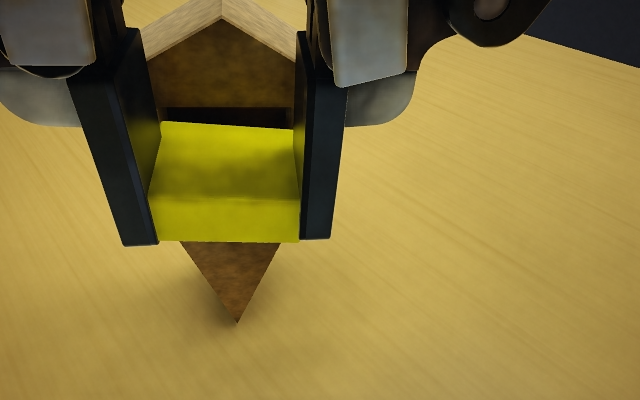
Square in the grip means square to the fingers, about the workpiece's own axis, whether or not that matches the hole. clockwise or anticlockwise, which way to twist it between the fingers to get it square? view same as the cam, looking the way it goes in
anticlockwise
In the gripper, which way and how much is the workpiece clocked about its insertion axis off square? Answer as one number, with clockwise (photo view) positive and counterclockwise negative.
6°
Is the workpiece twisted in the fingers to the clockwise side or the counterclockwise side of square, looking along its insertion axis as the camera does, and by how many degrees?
the clockwise side, 6 degrees
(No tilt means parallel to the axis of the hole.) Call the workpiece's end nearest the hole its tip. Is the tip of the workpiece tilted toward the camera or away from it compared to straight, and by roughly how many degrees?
Toward the camera, 4°
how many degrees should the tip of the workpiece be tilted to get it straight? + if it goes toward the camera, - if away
-4°
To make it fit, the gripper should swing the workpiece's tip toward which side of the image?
Left
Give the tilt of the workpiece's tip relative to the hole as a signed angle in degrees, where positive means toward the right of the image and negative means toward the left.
+2°
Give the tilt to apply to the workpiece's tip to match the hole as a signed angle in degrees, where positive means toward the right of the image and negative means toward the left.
-2°
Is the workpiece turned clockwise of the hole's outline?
Yes.
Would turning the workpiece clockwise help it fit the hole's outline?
No.
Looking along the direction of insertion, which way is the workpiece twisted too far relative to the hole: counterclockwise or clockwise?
clockwise
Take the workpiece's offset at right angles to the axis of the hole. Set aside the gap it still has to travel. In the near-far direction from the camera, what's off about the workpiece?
It's too far from the camera.
